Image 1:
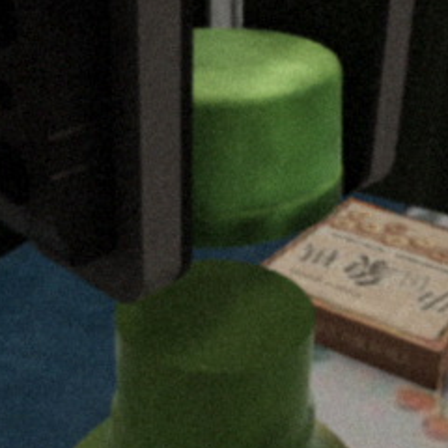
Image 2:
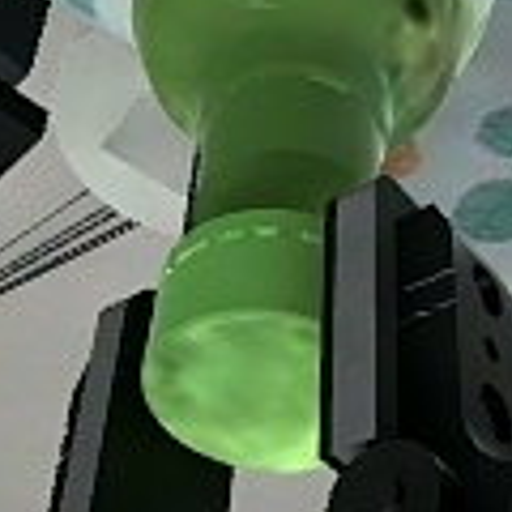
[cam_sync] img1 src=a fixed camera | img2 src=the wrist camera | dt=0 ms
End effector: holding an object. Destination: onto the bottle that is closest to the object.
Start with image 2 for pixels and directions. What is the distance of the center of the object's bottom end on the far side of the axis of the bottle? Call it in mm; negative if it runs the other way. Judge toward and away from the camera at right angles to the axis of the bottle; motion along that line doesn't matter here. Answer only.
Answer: -2

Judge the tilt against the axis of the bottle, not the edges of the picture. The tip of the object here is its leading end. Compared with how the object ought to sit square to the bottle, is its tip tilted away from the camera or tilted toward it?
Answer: Away from the camera

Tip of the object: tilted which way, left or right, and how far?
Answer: 2.2° to the right

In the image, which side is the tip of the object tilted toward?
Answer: Right
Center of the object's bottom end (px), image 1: (216, 191)
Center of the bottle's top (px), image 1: (216, 310)
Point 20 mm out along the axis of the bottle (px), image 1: (218, 167)
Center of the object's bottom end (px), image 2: (279, 297)
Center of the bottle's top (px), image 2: (285, 219)
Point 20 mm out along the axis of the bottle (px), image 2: (276, 334)
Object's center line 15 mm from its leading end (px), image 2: (266, 389)
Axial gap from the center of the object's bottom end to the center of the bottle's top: 16 mm
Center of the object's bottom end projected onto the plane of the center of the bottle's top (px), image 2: (286, 208)
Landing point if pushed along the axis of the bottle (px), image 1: (215, 301)

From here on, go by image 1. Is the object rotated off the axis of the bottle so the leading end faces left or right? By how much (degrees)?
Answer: Right, 2.4°

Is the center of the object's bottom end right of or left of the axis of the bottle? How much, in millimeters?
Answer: 0 mm

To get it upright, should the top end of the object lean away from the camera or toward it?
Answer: toward

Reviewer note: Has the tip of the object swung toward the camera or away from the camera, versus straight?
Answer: The tip has swung 2.6° toward the camera.
